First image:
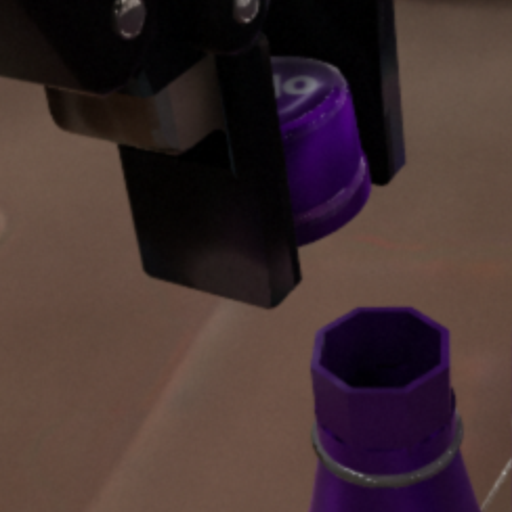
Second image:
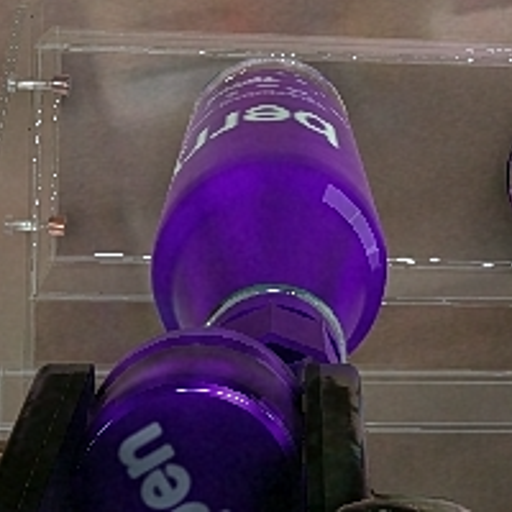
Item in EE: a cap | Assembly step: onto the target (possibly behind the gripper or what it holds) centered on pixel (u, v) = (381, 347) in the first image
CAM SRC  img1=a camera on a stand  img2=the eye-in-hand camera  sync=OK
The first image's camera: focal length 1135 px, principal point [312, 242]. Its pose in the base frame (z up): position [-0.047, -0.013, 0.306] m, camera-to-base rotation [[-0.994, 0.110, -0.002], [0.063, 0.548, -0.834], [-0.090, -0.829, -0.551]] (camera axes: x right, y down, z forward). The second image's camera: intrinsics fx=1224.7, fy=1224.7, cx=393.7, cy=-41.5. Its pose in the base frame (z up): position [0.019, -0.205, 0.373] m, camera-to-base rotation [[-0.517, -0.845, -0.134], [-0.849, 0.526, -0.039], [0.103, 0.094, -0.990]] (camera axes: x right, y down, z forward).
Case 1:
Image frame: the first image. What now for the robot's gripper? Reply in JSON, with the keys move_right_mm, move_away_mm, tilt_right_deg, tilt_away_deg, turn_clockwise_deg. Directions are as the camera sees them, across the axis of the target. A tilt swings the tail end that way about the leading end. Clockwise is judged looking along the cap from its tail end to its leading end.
{"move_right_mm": 14.4, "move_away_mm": 2.2, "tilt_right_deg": 5, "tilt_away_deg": -1, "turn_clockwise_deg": 0}
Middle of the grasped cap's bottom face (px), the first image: [273, 199]
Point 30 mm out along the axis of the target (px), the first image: [369, 192]
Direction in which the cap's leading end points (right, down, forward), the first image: [0.18, 0.83, 0.53]
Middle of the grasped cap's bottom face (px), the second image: [200, 439]
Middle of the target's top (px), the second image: [271, 407]
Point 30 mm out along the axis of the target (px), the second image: [272, 510]
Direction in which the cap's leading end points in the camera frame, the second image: [-0.07, -0.01, 1.00]
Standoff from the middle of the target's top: 32 mm
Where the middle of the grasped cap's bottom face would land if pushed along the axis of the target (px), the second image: [211, 340]
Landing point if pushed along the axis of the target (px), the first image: [294, 365]
